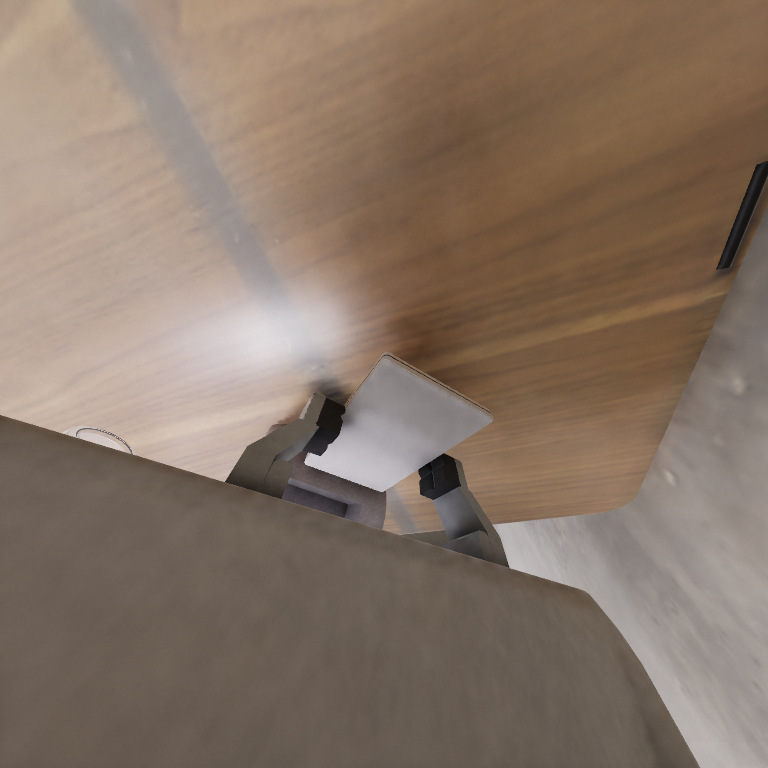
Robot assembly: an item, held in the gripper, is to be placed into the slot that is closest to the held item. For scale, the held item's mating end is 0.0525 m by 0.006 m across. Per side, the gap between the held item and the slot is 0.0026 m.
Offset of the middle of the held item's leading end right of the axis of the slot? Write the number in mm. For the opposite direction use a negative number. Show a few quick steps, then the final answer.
Leading end at (344, 475), slot at (314, 498)
Gap along the axis ≈ 9.1 mm
Pushed straight in, it lands at (340, 476)
Its miss has a component of 23.3 px right
Scale that way ≈ 1.68 px/mm
Offset = 23.3 / 1.68 = 13.9 mm
So: 13.9
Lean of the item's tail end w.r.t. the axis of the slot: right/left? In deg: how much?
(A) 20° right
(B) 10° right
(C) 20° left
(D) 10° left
B
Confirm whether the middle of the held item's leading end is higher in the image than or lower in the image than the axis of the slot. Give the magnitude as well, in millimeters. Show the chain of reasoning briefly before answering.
Leading end at (344, 475), slot at (314, 498)
Gap along the axis ≈ 9.1 mm
Pushed straight in, it lands at (340, 476)
Its miss has a component of 22.6 px up in the image
Scale that way ≈ 1.86 px/mm
Offset = 22.6 / 1.86 = 12.2 mm
So: Higher, 12.2 mm
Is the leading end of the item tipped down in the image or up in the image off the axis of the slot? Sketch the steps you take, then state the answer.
Leading end at (344, 475)
50 mm back along its center line: (395, 430)
If it were straight, that would be at (381, 459)
The difference has a component of 32.8 px up in the image
At about 2.28 px/mm, that's 32.8 / 2.28 = 14.4 mm
Its tail end leans asin(14.4 / 50) = 17° that way, so its leading end points down in the image
So: Down
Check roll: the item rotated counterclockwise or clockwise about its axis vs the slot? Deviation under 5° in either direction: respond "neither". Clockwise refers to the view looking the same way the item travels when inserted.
neither
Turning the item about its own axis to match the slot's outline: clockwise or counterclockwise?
Clockwise
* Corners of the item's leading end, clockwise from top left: (306, 454), (380, 484), (380, 493), (303, 464)
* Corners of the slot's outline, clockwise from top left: (269, 470), (362, 503), (357, 524), (258, 492)
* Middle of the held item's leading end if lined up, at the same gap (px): (318, 497)
